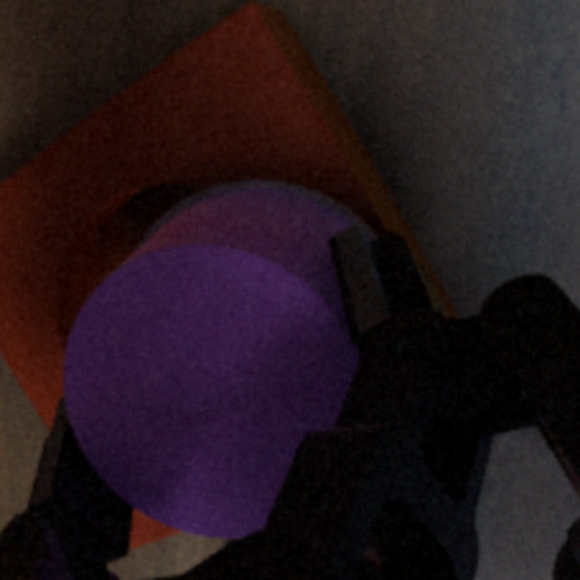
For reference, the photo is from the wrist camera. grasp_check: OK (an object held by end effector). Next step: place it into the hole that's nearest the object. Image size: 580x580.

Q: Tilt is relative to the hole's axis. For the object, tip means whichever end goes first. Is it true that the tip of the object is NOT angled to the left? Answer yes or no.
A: no

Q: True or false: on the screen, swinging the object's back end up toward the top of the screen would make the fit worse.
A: True

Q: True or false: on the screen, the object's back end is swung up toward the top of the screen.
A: True

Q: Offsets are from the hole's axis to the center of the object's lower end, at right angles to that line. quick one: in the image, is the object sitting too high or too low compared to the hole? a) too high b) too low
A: a

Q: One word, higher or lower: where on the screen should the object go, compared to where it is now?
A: lower

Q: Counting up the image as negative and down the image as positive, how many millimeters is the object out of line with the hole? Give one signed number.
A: -3.8 mm

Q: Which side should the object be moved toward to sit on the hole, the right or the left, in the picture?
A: left

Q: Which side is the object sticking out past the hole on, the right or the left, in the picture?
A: right
